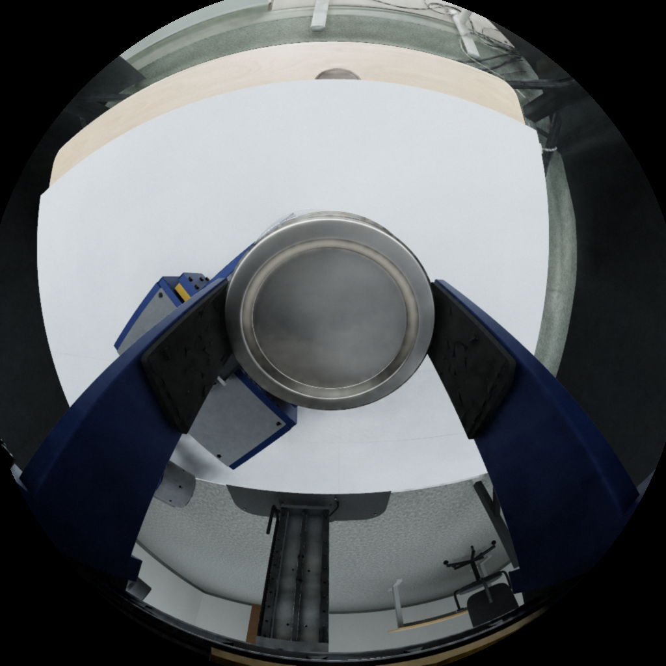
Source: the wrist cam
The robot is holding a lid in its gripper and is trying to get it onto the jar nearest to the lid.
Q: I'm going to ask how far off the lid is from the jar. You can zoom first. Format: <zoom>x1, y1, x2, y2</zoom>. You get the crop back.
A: <zoom>140, 180, 430, 470</zoom>
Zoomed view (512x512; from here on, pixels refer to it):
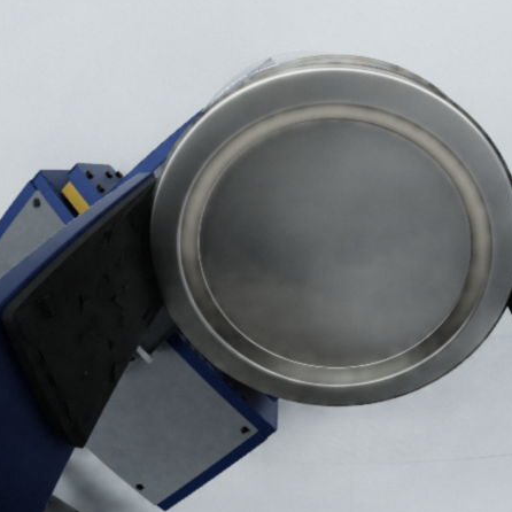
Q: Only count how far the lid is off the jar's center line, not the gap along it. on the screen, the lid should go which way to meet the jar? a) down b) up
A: b
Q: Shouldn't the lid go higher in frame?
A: Yes
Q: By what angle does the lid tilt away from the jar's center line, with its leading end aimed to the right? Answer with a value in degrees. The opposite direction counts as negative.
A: 1
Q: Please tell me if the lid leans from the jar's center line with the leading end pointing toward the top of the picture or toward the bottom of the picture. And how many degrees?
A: Up, 11°
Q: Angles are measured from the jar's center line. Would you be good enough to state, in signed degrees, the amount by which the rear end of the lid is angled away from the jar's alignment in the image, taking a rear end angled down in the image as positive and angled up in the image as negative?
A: +11°
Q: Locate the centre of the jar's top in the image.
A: (295, 173)
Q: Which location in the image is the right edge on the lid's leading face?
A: (496, 228)
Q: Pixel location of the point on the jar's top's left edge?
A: (182, 177)
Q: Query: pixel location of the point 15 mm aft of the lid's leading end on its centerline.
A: (334, 255)
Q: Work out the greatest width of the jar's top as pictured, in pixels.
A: 233 px
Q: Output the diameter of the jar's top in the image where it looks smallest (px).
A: 227 px
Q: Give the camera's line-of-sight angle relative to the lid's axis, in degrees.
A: 22°
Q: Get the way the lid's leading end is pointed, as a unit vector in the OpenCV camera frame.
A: [0.01, -0.47, 0.88]
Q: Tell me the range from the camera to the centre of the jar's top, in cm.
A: 11.0 cm
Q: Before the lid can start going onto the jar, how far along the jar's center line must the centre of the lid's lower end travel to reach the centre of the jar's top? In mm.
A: Can't tell exactly from nearly end-on: about 7 to 19 mm. A side view would settle it.
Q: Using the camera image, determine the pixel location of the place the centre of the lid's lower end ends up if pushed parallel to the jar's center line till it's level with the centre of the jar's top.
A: (336, 213)
